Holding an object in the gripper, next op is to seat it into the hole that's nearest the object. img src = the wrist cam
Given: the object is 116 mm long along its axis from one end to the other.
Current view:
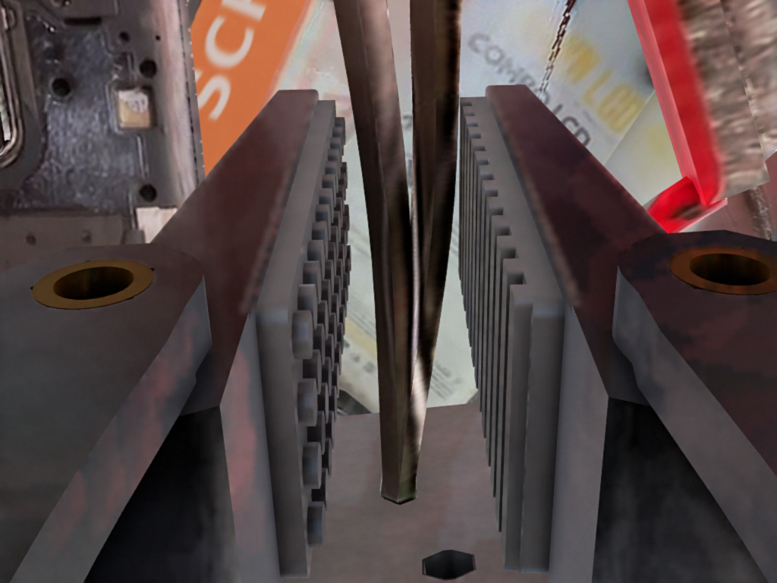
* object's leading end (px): [398, 493]
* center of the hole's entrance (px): [448, 564]
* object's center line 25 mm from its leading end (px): [401, 335]
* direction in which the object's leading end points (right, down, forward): [-0.01, 0.89, 0.45]
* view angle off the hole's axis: 56 deg
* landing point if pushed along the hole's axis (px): [408, 566]
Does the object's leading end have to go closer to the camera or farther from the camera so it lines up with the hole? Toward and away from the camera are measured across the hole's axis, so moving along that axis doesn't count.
closer
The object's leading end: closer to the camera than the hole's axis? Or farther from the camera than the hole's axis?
farther
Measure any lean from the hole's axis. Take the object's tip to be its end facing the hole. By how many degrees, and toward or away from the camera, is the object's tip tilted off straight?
10 degrees, away from the camera.
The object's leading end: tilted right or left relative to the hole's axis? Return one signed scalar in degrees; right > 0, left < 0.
-7
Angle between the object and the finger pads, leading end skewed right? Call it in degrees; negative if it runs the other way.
-2
